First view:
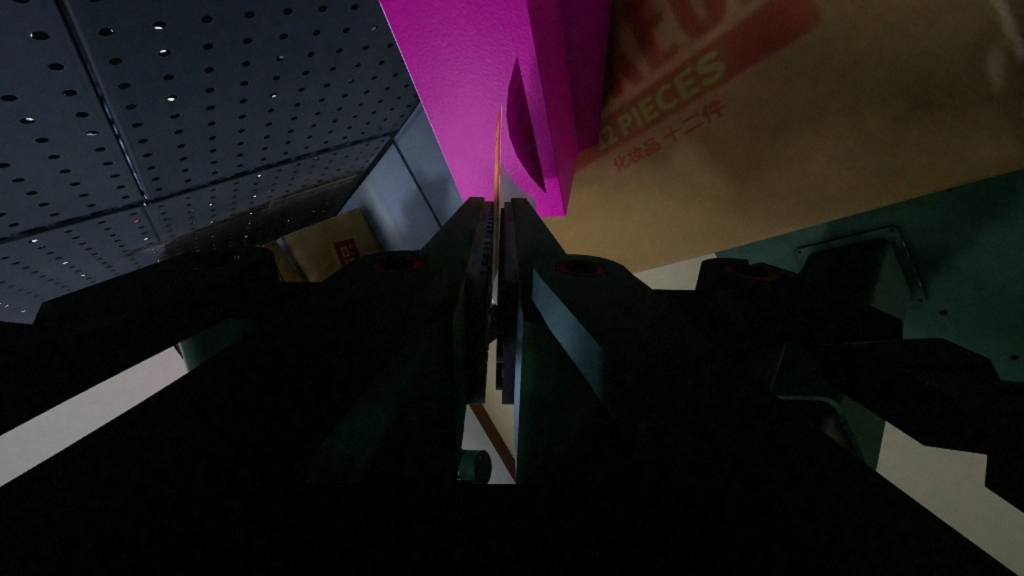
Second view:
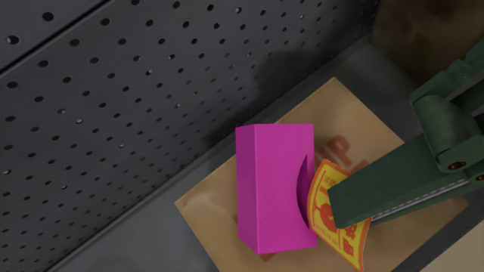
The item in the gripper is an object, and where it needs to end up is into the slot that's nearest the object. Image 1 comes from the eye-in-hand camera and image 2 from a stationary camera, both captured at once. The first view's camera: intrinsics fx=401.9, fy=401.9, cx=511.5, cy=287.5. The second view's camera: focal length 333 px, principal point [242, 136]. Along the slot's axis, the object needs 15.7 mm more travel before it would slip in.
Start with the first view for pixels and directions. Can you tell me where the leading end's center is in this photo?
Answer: [511, 161]
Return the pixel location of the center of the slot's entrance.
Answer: [521, 135]
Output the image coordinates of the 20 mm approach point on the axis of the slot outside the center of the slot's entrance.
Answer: [509, 169]
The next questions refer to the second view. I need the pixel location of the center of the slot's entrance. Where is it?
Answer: [302, 192]
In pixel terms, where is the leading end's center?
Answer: [312, 194]
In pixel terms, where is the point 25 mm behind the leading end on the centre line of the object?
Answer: [337, 213]
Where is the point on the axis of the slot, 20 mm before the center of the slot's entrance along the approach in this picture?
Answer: [316, 196]
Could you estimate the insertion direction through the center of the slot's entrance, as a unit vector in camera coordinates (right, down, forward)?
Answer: [-0.30, 0.03, 0.95]
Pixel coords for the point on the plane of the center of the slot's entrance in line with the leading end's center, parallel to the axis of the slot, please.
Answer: [301, 191]
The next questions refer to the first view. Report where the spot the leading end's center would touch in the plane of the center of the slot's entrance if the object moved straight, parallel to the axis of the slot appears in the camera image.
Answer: [520, 135]
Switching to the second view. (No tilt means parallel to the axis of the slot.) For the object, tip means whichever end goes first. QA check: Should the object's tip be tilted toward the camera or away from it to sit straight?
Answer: The tip should be tilted 13° away from the camera.
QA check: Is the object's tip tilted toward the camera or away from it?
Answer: The tip is tilted 13° toward the camera.
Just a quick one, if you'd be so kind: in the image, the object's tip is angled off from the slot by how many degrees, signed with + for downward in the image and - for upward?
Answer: -16°
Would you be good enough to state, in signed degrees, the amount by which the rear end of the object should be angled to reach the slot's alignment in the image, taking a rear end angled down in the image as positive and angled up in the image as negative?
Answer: -16°
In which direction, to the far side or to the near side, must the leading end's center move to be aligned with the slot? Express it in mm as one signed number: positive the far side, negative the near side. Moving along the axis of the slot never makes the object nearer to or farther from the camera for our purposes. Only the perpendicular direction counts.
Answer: 0.5
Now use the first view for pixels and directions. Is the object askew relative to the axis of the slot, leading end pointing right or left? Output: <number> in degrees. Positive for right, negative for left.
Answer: -16
